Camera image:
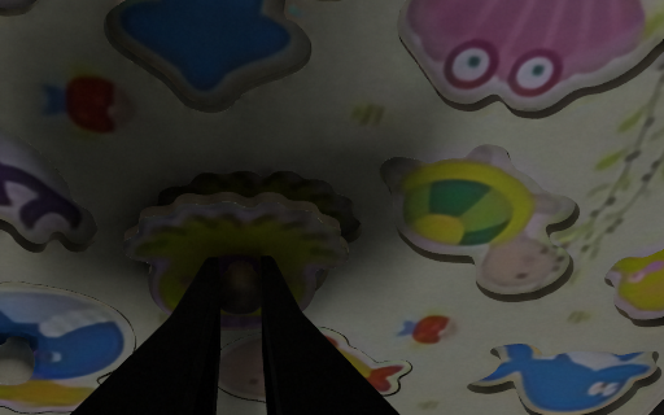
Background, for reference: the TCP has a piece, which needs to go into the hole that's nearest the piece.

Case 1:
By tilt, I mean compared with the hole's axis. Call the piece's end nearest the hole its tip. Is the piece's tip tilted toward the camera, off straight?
Yes.

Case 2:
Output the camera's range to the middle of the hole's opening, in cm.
19.1 cm

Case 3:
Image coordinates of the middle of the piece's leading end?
[237, 258]

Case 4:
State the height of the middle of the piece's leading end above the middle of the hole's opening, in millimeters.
7

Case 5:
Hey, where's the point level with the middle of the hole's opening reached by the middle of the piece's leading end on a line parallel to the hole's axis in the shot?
[237, 240]

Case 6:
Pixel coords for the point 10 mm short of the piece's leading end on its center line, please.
[237, 287]

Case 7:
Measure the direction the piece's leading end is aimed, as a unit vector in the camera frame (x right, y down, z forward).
[-0.09, -0.72, 0.69]

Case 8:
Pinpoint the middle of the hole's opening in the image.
[251, 242]

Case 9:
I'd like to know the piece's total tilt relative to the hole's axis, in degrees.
4

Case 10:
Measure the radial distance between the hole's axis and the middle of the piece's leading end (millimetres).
4
